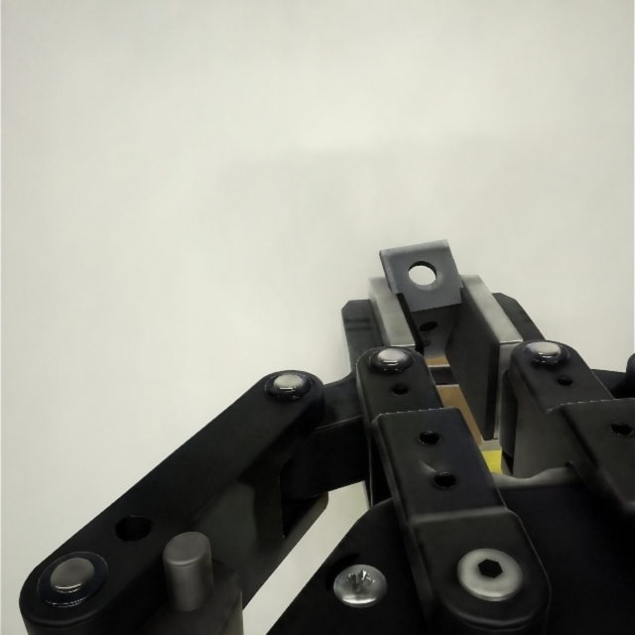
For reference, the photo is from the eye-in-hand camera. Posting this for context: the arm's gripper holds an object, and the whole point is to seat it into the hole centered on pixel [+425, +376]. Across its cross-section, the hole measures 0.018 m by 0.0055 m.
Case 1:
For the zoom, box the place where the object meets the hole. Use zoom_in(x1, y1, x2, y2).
zoom_in(320, 300, 480, 460)
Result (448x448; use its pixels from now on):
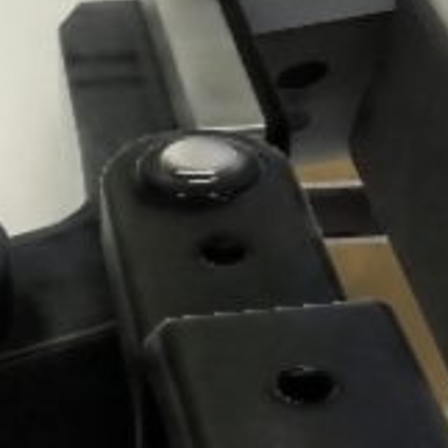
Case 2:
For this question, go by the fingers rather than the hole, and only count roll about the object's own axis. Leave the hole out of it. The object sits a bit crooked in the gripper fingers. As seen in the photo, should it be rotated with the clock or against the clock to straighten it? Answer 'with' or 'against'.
with
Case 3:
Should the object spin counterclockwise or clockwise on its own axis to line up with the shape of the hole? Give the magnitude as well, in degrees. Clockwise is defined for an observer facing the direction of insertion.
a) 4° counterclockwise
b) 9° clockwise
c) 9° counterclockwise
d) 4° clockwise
b
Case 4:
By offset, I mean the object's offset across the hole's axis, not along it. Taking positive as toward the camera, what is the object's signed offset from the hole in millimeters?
+6 mm
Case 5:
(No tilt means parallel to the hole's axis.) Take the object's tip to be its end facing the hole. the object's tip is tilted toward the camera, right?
yes
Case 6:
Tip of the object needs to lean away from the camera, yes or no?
Yes
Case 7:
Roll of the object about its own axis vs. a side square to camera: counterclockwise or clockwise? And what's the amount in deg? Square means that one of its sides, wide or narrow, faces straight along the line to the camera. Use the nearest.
counterclockwise, 30°
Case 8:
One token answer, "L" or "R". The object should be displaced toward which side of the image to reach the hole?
R
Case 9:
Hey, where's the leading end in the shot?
(268, 156)
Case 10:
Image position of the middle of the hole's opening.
(294, 214)
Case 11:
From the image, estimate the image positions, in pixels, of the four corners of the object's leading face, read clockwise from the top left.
(178, 157), (348, 125), (358, 156), (187, 188)
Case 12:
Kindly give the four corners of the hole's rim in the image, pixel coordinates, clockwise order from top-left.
(204, 193), (379, 185), (385, 236), (208, 244)
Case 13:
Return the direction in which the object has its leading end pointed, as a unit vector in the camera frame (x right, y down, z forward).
[-0.01, 0.48, 0.88]
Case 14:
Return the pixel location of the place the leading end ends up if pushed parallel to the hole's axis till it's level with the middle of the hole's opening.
(239, 255)
